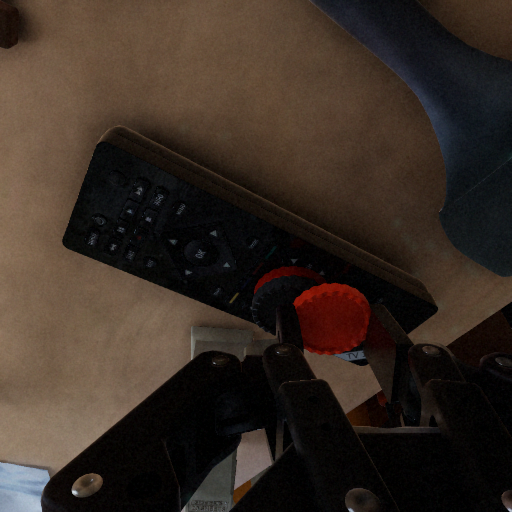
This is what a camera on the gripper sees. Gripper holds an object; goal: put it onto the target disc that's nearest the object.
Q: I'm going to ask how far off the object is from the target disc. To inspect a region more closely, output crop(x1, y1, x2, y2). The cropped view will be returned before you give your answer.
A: crop(220, 170, 470, 420)
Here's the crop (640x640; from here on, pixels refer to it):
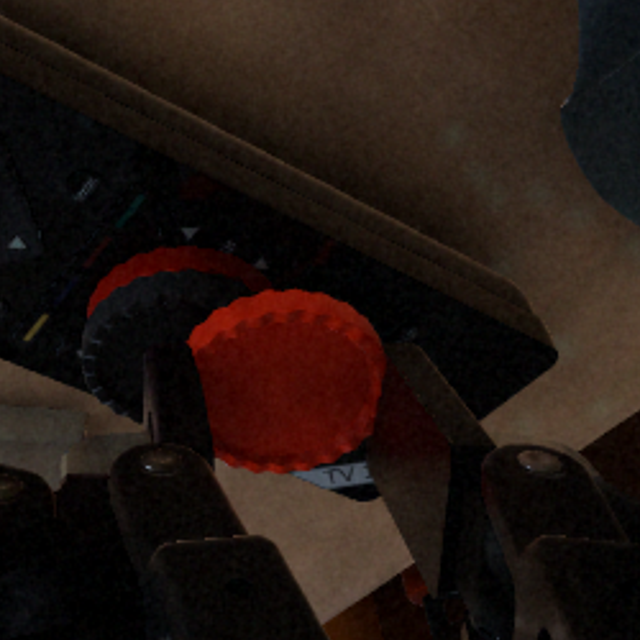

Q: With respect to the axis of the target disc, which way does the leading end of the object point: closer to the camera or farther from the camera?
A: farther

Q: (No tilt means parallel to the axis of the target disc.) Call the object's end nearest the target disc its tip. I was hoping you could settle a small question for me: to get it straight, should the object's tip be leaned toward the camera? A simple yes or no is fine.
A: Yes

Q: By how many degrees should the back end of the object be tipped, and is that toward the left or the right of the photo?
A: 2°, toward the left.

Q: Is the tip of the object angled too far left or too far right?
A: Too far left

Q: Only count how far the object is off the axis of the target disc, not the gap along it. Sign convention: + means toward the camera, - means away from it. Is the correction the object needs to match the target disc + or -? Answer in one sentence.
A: The correction is -.

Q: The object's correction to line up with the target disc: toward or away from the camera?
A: Away
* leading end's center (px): [278, 371]
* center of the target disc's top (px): [182, 367]
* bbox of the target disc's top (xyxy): [82, 295, 284, 430]
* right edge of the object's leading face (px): [383, 359]
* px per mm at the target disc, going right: 6.1
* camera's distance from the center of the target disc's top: 17.3 cm
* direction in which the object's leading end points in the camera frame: [0.00, -0.53, 0.85]
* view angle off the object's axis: 41°
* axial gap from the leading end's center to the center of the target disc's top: 3.6 mm
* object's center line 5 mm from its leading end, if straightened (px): [282, 395]
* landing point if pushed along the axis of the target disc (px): [275, 354]
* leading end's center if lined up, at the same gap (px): [183, 384]
